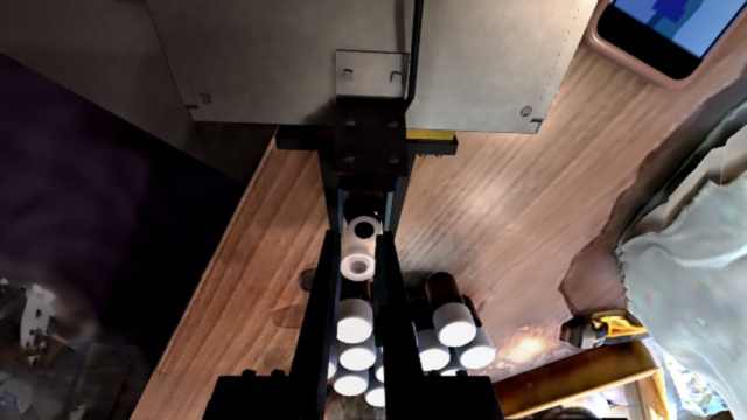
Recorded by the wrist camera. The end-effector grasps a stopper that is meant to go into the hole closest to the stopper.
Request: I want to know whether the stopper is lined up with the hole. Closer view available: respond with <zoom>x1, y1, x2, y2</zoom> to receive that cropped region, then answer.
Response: <zoom>310, 180, 430, 300</zoom>
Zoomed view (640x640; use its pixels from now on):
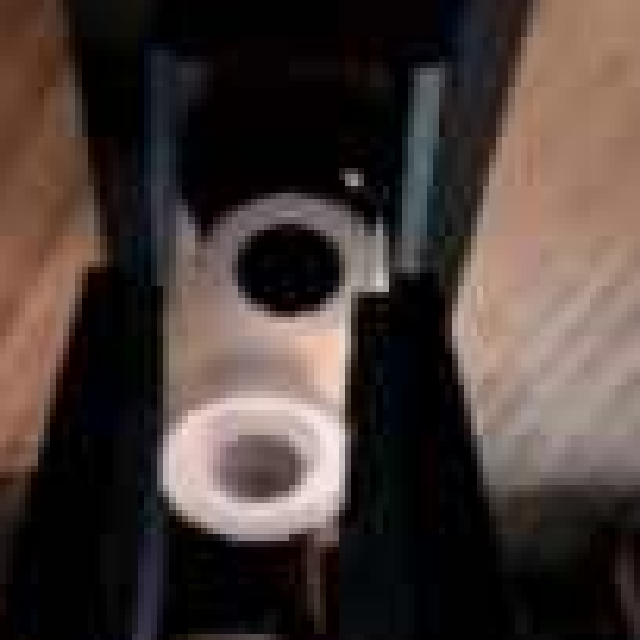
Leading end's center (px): (259, 377)
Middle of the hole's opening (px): (289, 270)
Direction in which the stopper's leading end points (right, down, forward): [-0.03, -0.53, 0.85]
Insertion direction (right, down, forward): [-0.04, -0.48, 0.88]
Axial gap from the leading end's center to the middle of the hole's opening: 22 mm
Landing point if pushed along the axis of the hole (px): (259, 250)
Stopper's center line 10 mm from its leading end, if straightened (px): (258, 445)
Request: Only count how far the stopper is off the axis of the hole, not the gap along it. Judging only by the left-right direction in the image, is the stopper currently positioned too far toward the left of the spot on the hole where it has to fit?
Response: Yes
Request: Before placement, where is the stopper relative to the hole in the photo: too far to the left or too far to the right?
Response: It's too far to the left.
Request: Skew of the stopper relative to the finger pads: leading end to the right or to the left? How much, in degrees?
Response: 0°
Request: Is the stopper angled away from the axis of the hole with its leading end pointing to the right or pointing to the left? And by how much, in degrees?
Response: Right, 1°
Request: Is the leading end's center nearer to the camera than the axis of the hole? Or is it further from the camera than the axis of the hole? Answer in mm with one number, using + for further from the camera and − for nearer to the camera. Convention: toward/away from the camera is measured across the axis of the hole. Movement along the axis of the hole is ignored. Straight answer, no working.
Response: -2
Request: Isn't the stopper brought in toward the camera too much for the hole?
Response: Yes
